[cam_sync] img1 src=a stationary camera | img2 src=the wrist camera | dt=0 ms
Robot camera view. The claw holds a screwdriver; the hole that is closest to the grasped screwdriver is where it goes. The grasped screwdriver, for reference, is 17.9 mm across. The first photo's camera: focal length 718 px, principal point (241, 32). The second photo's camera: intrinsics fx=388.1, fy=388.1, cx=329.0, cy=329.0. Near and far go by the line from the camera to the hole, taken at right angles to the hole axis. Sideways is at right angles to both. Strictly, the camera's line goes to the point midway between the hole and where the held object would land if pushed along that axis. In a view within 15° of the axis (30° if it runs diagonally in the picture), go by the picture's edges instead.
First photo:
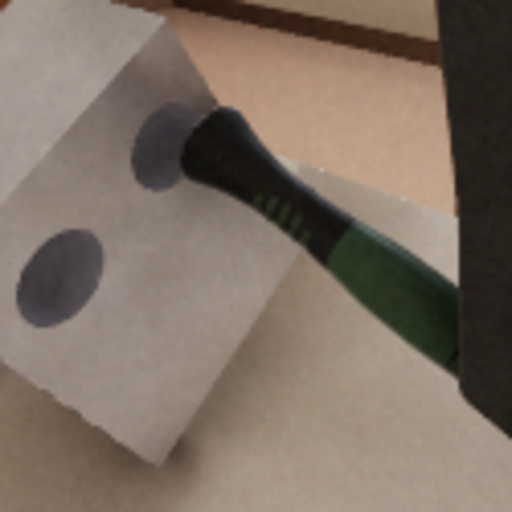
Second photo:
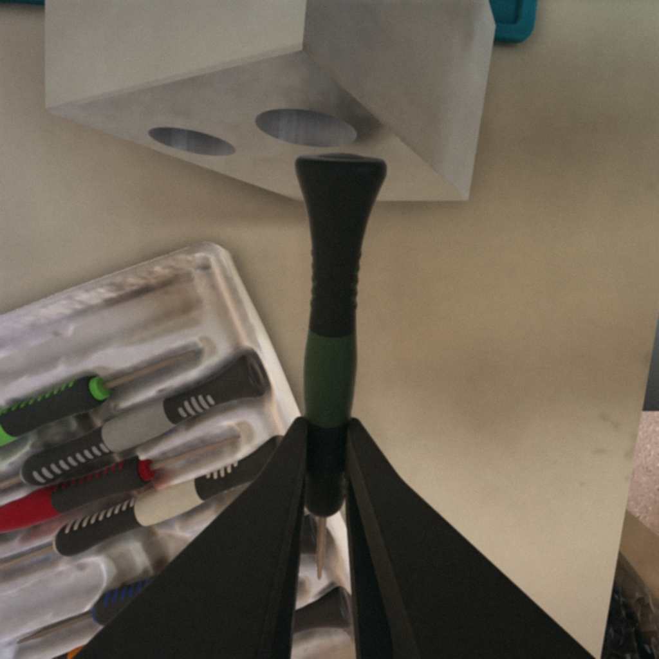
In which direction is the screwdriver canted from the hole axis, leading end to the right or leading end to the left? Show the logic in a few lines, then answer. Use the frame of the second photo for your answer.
Leading end at (341, 152)
50 mm back along its center line: (330, 371)
If it were straight, that would be at (314, 402)
The difference has a component of 16.6 px to the right
At about 4.33 px/mm, that's 16.6 / 4.33 = 3.8 mm
Its tail end leans asin(3.8 / 50) = 4° that way, so its leading end points to the left
So: left
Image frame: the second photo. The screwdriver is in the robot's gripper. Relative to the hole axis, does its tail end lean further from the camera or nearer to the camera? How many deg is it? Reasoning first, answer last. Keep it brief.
If it were straight, the screwdriver would be seen about 74° from end-on
It's seen about 93° from end-on
Its tail end leans 93 - 74 = 19° further from the camera, so its leading end points nearer to the camera
So: 19 deg further
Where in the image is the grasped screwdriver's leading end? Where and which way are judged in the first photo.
(204, 137)
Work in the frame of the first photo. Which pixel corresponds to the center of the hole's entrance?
(168, 146)
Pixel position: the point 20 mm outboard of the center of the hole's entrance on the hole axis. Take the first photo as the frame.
(236, 178)
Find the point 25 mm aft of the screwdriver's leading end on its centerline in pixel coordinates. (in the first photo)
(294, 207)
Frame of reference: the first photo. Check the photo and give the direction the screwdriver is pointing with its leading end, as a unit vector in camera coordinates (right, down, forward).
[-0.73, -0.48, 0.48]
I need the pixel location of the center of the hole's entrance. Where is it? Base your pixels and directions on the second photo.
(306, 130)
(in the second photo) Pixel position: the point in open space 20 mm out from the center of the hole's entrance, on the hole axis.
(296, 236)
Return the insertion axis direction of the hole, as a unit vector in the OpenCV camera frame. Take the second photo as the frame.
[0.11, -0.98, -0.15]
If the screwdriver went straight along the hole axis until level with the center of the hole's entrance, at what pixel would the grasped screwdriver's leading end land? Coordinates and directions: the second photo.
(343, 133)
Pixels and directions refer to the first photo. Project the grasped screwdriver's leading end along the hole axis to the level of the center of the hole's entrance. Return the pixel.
(192, 132)
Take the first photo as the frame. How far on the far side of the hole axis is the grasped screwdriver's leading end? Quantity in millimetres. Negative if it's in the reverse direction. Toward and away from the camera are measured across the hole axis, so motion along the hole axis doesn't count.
+5.3
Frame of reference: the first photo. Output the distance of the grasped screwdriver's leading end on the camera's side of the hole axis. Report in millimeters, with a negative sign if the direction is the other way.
-5.3
